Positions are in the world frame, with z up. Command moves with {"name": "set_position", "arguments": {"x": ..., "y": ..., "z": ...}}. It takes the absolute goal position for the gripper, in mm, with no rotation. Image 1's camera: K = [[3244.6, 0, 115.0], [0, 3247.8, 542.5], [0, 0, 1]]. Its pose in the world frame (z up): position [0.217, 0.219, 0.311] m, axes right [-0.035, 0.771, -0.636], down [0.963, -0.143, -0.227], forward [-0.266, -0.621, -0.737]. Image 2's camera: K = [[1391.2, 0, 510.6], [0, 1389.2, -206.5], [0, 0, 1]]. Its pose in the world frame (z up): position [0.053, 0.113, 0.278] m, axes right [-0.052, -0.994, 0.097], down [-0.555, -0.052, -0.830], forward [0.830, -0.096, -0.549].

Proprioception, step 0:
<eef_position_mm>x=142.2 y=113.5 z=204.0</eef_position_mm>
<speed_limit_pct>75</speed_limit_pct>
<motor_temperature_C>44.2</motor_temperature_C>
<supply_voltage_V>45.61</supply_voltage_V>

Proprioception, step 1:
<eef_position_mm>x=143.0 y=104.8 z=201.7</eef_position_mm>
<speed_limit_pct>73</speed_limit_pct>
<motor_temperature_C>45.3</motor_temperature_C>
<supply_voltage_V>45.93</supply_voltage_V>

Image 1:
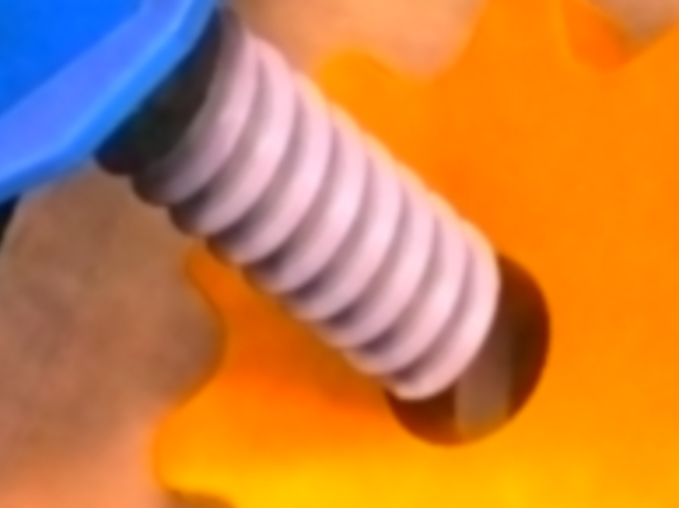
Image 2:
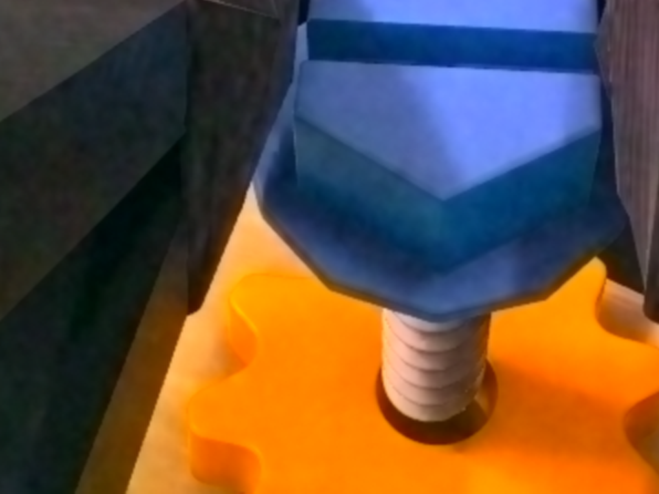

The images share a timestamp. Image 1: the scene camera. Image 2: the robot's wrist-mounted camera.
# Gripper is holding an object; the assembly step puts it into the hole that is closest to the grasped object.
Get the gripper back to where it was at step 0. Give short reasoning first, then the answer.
Now at x=143.0 y=104.8 z=201.7
Move by x=-0.8 y=8.7 z=2.3
x: 143.0 - 0.8 = 142.2
y: 104.8 + 8.7 = 113.5
z: 201.7 + 2.3 = 204.0
Answer: {"name": "set_position", "arguments": {"x": 142.2, "y": 113.5, "z": 204.0}}

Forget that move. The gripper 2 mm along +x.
{"name": "set_position", "arguments": {"x": 145.0, "y": 104.8, "z": 201.7}}

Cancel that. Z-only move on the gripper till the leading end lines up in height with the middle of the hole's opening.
{"name": "set_position", "arguments": {"x": 143.0, "y": 104.8, "z": 198.0}}

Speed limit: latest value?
73%
